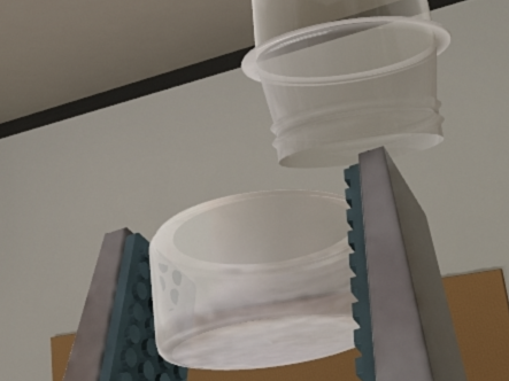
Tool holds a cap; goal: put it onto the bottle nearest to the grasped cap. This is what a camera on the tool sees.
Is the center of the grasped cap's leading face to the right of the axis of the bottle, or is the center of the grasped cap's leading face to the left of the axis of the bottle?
left
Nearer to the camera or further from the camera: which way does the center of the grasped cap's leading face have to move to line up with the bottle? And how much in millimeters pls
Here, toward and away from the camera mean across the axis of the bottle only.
1.2 mm nearer
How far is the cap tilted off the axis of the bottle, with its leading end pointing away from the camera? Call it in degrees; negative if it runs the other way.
17
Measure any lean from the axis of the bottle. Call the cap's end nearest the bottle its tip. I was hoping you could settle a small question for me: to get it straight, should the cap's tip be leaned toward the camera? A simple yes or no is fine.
Yes
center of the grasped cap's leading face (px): (265, 233)
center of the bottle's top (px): (359, 136)
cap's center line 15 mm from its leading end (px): (272, 314)
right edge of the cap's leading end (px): (377, 218)
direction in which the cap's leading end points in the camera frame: [-0.14, -0.83, 0.53]
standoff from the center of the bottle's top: 15.5 mm
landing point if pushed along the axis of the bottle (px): (256, 152)
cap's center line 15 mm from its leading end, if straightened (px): (275, 316)
